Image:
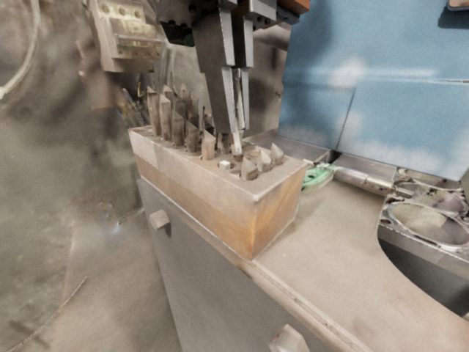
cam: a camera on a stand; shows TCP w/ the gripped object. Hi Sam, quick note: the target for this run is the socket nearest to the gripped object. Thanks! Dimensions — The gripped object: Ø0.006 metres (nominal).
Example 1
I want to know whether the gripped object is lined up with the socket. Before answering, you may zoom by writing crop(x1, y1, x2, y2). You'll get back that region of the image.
crop(180, 100, 280, 200)
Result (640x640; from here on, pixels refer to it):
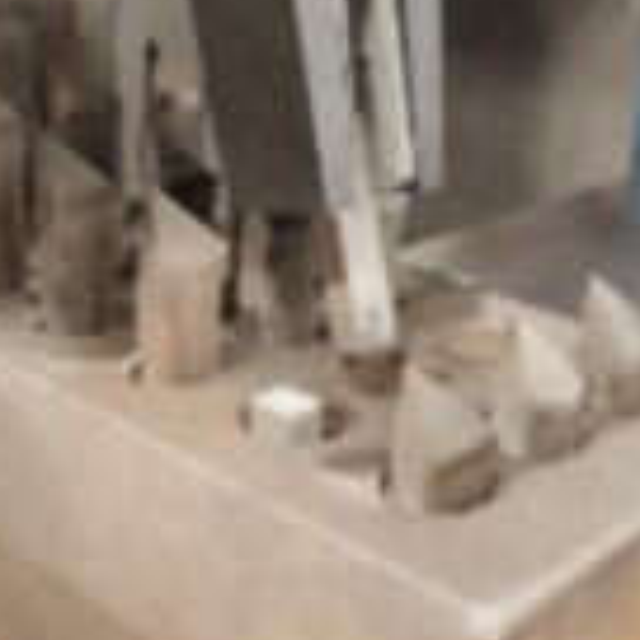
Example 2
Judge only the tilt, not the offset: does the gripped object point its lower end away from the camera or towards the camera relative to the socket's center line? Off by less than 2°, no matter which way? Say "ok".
Towards
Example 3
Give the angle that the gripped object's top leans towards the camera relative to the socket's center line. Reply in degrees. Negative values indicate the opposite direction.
-12
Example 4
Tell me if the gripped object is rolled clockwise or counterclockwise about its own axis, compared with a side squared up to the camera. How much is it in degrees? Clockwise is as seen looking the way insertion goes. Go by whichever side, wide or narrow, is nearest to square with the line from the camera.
Hard to tell from this view: probably between 18° counterclockwise and 62° counterclockwise. I'd look again from closer, or from another side.
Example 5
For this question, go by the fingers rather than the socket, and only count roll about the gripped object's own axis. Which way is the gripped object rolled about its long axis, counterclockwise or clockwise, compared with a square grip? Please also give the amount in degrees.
Unclear from this view: somewhere between 42° clockwise and 1° counterclockwise. I'd look again from closer, or from another side.
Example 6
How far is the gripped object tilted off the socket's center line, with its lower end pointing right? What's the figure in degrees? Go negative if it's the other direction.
+12
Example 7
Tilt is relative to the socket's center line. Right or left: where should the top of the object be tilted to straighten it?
right
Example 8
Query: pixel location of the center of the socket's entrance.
(394, 375)
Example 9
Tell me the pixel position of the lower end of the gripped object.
(369, 347)
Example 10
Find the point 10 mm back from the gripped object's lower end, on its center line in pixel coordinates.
(354, 264)
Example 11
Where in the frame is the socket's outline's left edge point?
(344, 373)
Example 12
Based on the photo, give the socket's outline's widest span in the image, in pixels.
98
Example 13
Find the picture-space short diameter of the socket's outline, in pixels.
40
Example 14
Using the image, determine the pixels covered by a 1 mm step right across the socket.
8.3
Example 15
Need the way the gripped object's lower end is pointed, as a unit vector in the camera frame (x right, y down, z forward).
[0.18, 0.94, 0.28]
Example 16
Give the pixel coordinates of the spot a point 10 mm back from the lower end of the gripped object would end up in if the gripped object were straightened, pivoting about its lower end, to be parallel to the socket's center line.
(372, 267)
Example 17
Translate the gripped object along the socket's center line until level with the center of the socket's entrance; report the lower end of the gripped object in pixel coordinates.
(368, 375)
